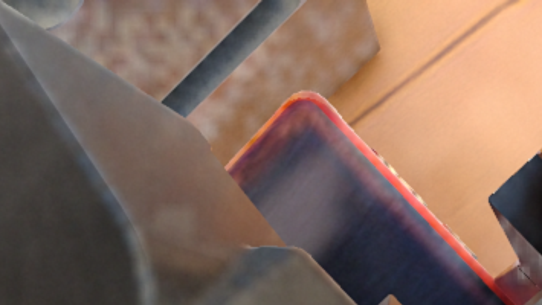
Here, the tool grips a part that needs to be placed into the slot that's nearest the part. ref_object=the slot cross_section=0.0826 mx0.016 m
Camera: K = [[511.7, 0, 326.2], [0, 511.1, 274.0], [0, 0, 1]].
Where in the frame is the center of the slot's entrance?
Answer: (194, 89)
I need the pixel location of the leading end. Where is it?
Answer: (224, 171)
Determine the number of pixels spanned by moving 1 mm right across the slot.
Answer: 3.4
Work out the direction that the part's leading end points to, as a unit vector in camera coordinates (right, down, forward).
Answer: [-0.65, -0.74, 0.15]
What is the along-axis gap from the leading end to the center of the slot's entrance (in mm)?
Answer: 19.3 mm
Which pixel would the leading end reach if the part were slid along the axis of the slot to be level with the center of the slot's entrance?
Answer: (189, 127)
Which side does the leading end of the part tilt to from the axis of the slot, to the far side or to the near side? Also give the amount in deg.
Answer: far side, 3°
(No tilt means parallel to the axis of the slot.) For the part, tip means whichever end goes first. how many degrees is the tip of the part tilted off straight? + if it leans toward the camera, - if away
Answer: -3°
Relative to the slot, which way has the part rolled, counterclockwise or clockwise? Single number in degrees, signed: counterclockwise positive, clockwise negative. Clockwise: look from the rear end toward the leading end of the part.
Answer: +1
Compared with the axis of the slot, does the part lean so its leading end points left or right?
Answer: left
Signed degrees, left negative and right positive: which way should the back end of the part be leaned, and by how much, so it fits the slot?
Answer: -3°
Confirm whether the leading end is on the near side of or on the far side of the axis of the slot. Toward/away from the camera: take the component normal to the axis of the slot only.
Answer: far side
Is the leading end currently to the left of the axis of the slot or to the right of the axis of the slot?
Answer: left
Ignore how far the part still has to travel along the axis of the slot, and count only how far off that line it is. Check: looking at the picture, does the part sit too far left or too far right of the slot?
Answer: Too far left
